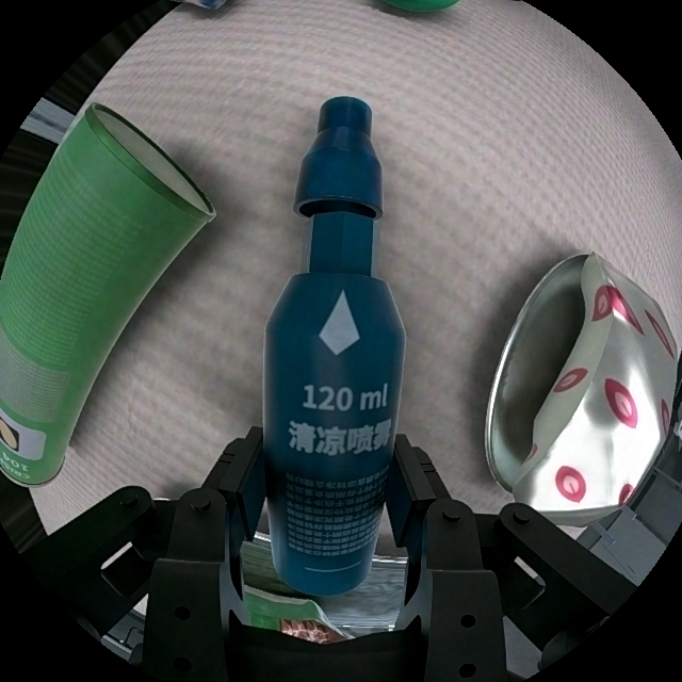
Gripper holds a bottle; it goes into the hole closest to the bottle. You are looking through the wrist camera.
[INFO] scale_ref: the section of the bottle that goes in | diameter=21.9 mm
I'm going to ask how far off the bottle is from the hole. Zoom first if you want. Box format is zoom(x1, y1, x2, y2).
zoom(100, 60, 520, 480)
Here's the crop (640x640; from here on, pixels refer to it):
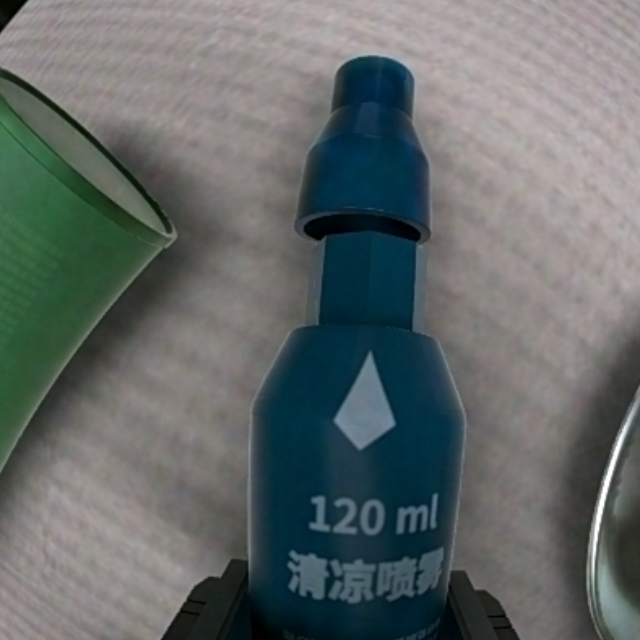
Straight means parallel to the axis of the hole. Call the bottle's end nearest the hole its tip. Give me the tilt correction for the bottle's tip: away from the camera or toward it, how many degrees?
Toward the camera, 5.8°
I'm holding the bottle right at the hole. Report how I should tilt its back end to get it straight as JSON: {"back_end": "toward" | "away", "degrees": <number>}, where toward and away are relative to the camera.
{"back_end": "away", "degrees": 5.8}
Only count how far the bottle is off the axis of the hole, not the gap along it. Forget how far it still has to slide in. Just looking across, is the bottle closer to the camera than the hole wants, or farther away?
closer
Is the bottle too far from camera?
No
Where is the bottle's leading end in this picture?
(369, 253)
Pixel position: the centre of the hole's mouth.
(361, 233)
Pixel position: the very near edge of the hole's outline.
(362, 213)
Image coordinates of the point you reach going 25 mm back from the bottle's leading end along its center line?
(361, 373)
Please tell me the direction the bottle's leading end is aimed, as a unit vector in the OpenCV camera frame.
[0.07, -0.99, -0.08]
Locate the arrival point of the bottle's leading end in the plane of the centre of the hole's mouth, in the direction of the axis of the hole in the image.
(371, 230)
